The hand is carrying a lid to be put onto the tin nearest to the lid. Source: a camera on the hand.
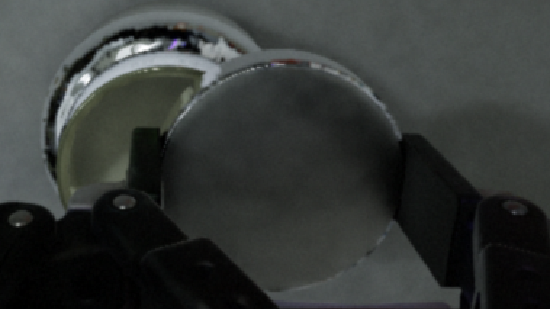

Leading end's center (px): (274, 163)
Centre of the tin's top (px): (167, 175)
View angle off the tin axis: 24°
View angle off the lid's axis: 26°
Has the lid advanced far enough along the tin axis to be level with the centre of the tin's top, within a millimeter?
Yes
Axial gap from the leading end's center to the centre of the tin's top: 0.0007 m
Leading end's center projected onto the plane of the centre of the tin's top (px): (273, 162)
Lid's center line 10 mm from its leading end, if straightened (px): (280, 179)
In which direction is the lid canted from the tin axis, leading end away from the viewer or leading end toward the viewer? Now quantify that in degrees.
Toward, 1°
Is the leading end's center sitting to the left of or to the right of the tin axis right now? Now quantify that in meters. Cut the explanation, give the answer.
Right, 0.0287 m
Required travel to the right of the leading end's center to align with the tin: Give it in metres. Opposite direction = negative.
-0.0287
